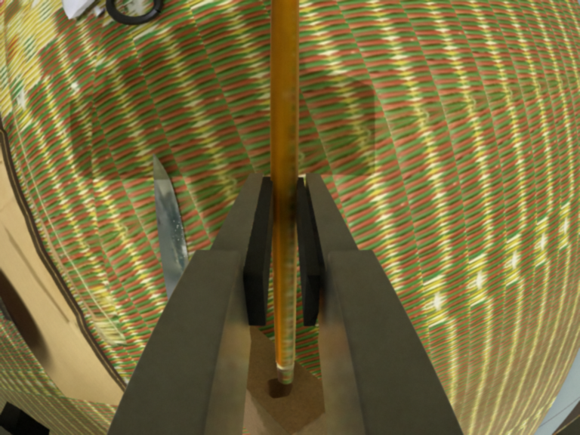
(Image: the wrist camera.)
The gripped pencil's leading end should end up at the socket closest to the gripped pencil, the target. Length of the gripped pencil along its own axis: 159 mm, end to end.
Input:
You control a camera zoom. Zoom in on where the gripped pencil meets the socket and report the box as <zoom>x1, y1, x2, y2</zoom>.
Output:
<zoom>250, 320, 350, 420</zoom>
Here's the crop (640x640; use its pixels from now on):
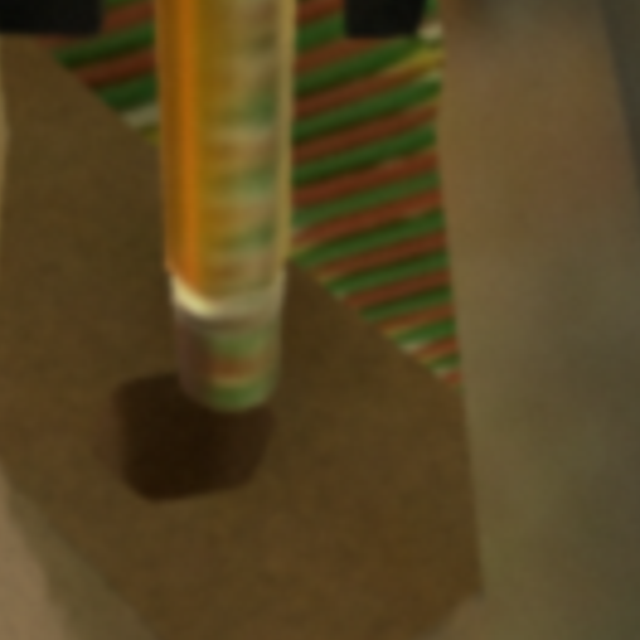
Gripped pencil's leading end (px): (228, 381)
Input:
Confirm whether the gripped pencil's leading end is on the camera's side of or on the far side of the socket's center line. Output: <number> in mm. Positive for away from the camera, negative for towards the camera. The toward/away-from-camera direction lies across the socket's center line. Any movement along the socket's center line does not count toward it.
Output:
0
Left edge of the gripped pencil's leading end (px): (179, 382)
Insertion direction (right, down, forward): [0.00, 0.96, 0.27]
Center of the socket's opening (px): (182, 433)
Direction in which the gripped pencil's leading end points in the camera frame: [0.00, 0.94, 0.34]
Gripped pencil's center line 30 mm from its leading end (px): (226, 82)
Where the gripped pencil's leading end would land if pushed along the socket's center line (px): (230, 435)
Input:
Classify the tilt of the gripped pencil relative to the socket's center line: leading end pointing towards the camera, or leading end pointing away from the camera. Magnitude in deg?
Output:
Away, 4°
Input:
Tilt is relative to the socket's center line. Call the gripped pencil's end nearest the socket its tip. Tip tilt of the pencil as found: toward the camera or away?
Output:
As found, the tip is tilted 4° away from the camera.
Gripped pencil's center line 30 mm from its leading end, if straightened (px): (222, 59)
